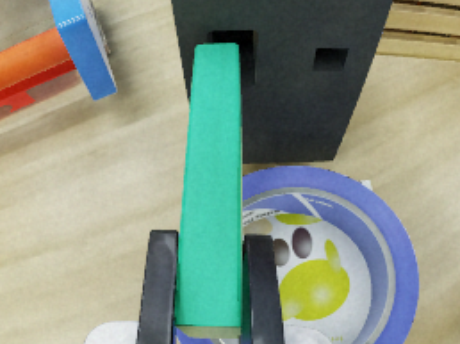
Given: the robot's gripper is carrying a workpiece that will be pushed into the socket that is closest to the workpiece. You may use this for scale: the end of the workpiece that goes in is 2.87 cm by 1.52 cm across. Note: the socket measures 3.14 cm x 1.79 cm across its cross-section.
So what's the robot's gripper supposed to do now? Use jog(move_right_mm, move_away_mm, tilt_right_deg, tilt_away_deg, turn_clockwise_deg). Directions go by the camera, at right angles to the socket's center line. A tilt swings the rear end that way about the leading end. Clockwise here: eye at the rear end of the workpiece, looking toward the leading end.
jog(5.2, -0.3, 1, 3, 2)
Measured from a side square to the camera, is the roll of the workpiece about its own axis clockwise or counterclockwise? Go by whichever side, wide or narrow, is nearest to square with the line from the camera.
counterclockwise
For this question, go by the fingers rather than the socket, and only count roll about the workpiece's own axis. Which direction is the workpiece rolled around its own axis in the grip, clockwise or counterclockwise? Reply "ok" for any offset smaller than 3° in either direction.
counterclockwise
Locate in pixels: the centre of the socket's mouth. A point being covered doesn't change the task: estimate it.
x=233, y=61
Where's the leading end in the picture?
x=219, y=72
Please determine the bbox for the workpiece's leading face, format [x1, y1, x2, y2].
[194, 42, 241, 98]
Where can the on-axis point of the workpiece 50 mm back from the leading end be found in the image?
x=215, y=195
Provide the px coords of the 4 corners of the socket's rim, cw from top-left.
x=206, y=31, x=258, y=29, x=255, y=86, x=212, y=87
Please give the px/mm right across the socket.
2.7
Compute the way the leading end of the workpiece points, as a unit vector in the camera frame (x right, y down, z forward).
[0.03, -0.77, 0.64]
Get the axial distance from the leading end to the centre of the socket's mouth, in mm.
5 mm
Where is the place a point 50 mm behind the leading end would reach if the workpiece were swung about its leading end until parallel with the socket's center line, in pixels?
x=218, y=199
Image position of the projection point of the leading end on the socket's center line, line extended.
x=233, y=71
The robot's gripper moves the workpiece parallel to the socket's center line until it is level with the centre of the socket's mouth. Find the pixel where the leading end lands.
x=219, y=61
